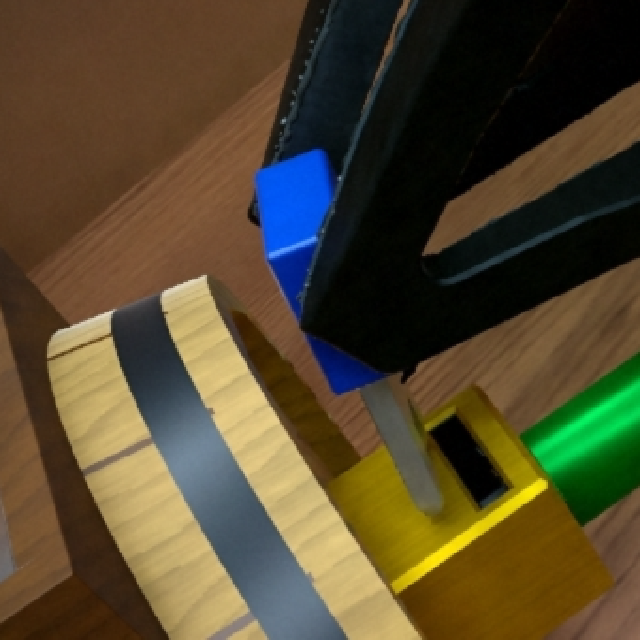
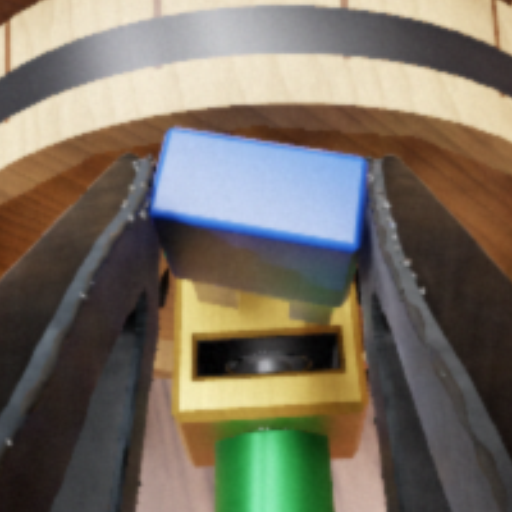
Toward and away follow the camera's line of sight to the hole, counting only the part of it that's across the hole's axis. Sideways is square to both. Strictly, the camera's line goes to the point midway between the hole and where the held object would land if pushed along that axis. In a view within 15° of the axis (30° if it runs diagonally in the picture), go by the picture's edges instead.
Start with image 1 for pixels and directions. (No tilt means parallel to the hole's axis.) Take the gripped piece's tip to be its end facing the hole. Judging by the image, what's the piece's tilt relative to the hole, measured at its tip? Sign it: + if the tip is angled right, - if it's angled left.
-8°

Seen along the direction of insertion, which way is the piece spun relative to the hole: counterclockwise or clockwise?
It's spun clockwise.

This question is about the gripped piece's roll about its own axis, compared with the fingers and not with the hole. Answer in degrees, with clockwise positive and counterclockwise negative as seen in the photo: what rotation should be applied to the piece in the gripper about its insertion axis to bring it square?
-9°

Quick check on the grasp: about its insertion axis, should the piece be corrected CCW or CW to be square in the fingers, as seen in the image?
CCW

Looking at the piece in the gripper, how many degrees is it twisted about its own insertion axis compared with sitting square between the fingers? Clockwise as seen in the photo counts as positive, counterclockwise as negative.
9°

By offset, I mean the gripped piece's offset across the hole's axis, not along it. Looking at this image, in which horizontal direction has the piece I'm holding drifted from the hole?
To the left.

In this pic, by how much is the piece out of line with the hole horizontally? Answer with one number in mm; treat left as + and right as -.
+6.2 mm
